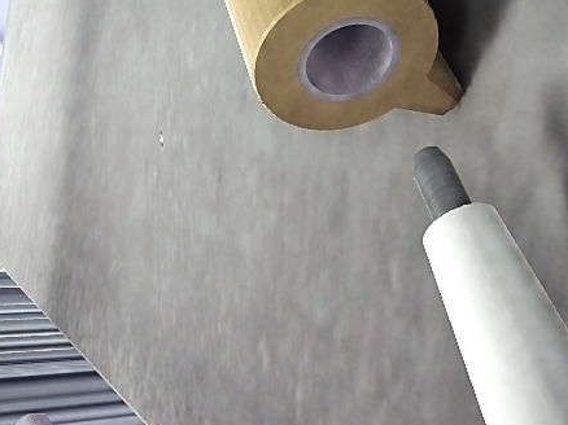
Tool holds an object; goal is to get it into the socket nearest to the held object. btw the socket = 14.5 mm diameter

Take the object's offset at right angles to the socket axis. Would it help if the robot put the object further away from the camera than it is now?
No
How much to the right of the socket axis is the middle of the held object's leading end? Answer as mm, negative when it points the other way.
4.0
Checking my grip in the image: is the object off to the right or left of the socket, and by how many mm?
Right, 4.0 mm
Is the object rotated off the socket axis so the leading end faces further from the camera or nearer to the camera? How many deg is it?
nearer, 6 degrees
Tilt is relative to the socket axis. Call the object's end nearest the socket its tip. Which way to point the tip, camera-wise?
Away from the camera.
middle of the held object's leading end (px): (425,154)
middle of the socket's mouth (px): (350,60)
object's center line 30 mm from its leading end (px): (511,337)
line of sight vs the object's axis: 58 degrees
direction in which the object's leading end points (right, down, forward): [-0.37, -0.71, 0.60]
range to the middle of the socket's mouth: 13.2 cm
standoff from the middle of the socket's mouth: 20.2 mm
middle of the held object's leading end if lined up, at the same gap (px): (391,148)
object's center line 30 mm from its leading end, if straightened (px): (513,325)
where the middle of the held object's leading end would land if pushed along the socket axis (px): (381,68)
